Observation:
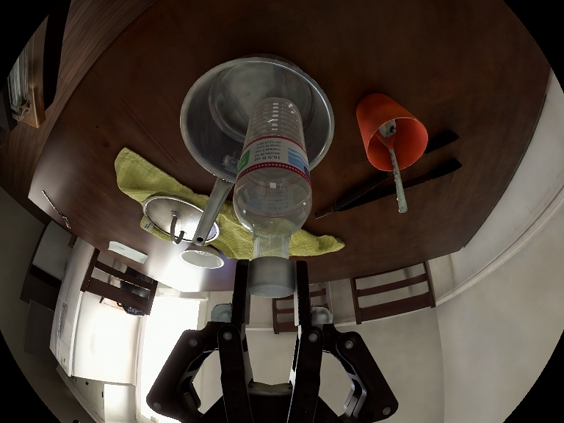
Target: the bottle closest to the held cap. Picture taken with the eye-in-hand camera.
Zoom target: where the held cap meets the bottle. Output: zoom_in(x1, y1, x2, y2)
zoom_in(210, 220, 310, 320)
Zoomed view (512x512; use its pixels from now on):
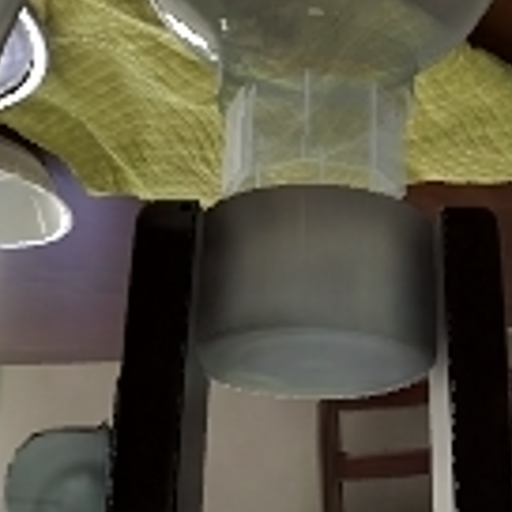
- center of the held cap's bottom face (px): (314,238)
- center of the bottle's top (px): (312,195)
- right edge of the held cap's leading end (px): (435,240)
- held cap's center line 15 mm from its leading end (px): (311,353)
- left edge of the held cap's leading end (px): (192,234)
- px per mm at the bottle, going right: 7.5
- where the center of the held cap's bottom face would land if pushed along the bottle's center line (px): (315,168)
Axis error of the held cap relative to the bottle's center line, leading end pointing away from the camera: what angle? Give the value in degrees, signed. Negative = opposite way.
5
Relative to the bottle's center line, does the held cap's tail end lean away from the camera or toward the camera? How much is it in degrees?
toward, 5°
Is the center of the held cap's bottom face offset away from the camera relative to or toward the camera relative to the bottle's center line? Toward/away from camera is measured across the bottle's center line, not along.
toward
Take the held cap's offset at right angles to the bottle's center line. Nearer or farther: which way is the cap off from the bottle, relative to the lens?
Nearer
